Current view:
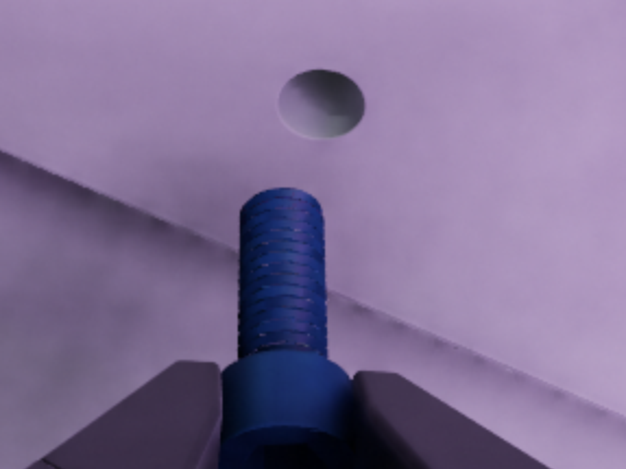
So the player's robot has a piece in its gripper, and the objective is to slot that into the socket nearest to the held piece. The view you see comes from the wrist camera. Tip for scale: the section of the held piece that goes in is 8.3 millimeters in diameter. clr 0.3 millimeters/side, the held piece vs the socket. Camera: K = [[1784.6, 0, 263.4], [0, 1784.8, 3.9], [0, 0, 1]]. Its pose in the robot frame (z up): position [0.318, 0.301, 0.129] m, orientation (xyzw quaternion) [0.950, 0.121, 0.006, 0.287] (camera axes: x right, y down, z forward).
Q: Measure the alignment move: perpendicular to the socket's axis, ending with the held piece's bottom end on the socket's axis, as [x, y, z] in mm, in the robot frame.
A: [3.1, 1.0, 0.0]
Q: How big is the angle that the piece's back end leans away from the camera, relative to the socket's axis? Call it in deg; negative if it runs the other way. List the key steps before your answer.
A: If it were straight, the piece would be seen about 40° from end-on
It's seen about 50° from end-on
Its back end leans 50 - 40 = 10° away from the camera, so its leading end points toward the camera
So: 10
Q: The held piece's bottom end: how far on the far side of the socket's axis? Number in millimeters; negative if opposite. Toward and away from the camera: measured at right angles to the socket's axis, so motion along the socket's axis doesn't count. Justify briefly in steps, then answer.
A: Leading end at x=281, y=215, socket at x=320, y=105
Gap along the axis ≈ 17.8 mm
Pushed straight in, it lands at x=289, y=106
Its miss has a component of 3.1 px away from the camera
Scale that way ≈ 7.62 px/mm
Offset = 3.1 / 7.62 = 0.4 mm
So: 0.4
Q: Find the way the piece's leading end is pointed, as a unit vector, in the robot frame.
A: [-0.10, 0.16, -0.98]
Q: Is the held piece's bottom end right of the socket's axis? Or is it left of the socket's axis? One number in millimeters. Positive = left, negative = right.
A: 3.3
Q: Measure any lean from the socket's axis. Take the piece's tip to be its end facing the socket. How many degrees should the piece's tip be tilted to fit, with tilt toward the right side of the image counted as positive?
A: 4°
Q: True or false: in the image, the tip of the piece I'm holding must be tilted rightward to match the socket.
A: True
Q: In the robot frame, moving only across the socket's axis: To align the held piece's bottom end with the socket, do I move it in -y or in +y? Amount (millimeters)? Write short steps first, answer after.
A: Move right ≈ 3.3 mm, along [0.98, 0.20, 0.00]
Move away from the camera ≈ -0.4 mm, along [0.20, -0.98, 0.00]
y: 3.3 × 0.2 + -0.4 × -0.98 = 1.1 mm
So: +y, 1.1 mm
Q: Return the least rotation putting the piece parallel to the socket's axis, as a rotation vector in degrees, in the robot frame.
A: [-9, -6, 0]
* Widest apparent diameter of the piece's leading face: 84 px
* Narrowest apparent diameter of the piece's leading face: 55 px
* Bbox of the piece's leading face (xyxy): [239, 187, 323, 242]
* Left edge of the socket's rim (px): x=278, y=102
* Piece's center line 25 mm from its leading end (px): x=286, y=436
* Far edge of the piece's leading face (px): x=279, y=242
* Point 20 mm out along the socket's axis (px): x=314, y=229
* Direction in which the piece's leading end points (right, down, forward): [-0.01, -0.69, 0.73]
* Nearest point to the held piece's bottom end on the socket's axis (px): x=315, y=214
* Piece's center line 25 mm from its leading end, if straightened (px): x=267, y=403
